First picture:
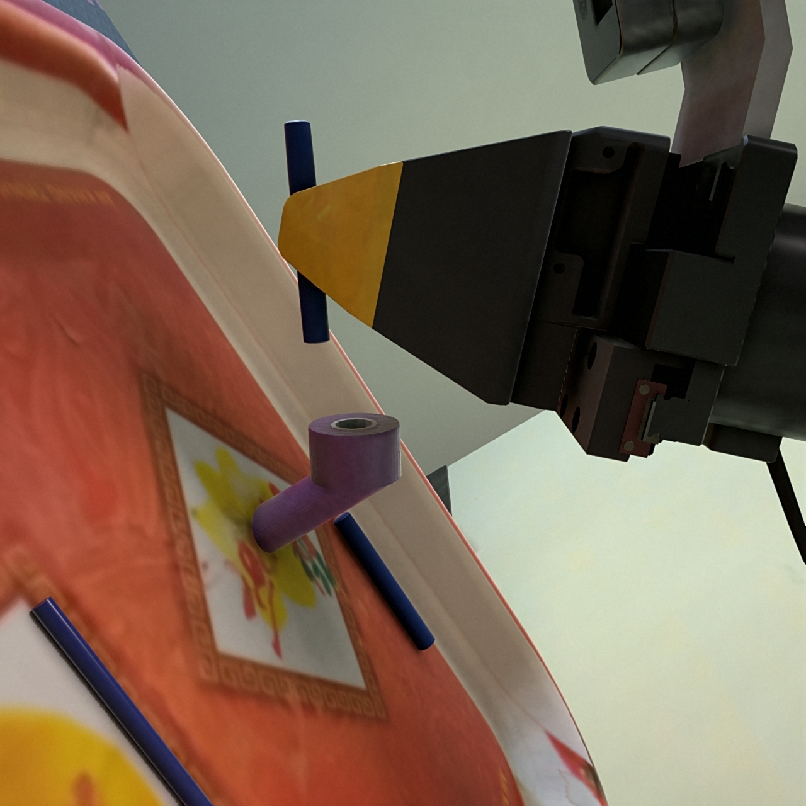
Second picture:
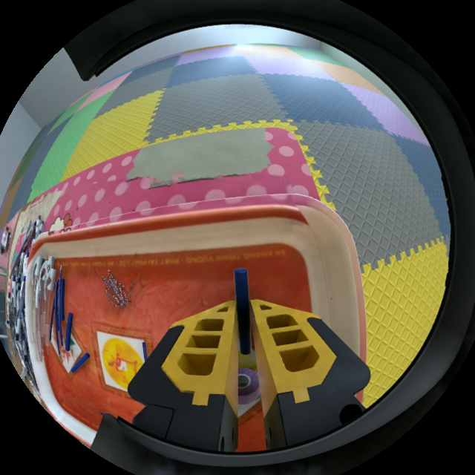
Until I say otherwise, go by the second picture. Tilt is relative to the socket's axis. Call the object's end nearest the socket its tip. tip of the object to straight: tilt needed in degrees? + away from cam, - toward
+3°

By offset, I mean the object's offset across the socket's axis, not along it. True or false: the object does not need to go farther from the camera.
True

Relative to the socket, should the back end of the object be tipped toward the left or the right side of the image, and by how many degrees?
Toward the left side, 2 degrees

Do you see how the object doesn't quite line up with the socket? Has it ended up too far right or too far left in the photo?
It's ended up too far right.

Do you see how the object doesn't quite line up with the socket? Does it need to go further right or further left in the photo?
It needs to go further left.

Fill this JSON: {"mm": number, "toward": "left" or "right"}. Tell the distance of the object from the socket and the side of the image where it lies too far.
{"mm": 5.2, "toward": "right"}
